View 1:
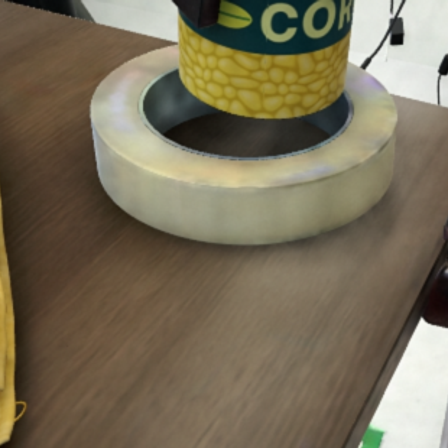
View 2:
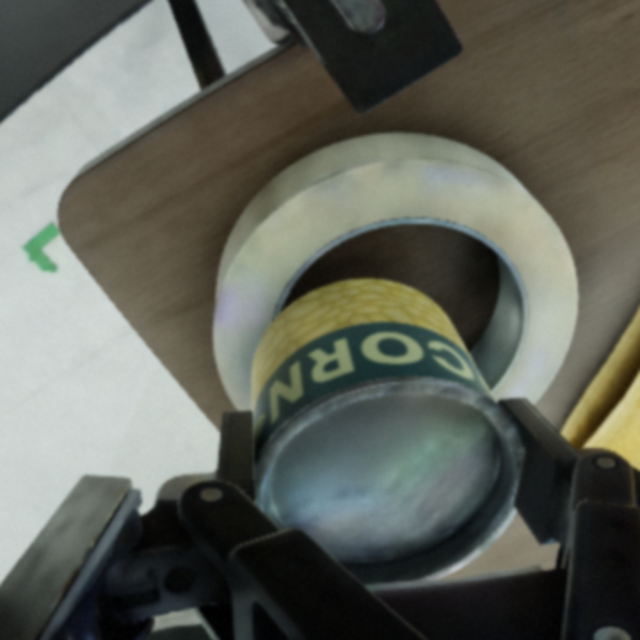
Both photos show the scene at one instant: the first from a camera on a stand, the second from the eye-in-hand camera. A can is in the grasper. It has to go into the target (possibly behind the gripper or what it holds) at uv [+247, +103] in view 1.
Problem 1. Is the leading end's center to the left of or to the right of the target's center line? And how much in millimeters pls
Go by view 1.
right, 6.0 mm
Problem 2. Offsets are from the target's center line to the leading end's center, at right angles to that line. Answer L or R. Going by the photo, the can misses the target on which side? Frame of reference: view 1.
R
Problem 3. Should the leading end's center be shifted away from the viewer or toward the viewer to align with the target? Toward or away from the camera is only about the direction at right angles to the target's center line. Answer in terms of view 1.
toward
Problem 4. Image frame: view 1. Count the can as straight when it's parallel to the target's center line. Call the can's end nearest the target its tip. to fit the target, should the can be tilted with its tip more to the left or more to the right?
right
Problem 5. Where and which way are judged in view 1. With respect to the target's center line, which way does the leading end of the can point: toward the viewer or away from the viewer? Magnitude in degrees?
away, 4°
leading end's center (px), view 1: (263, 74)
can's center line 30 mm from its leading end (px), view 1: (266, 3)
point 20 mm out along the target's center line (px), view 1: (247, 55)
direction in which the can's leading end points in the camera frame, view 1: [-0.16, 0.74, 0.65]
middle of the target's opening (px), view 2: (403, 340)
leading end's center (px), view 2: (358, 375)
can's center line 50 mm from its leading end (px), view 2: (386, 485)
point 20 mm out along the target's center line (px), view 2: (416, 380)
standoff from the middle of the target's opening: 4.8 mm
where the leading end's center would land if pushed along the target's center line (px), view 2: (356, 366)
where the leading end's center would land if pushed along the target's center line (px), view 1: (263, 85)
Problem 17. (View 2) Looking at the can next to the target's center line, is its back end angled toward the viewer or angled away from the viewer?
toward
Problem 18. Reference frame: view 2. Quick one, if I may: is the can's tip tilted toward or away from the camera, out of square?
Away
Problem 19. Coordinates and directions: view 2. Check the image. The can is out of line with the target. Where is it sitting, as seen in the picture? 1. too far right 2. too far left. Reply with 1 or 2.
2
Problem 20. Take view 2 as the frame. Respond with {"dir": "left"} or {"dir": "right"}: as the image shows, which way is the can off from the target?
{"dir": "left"}
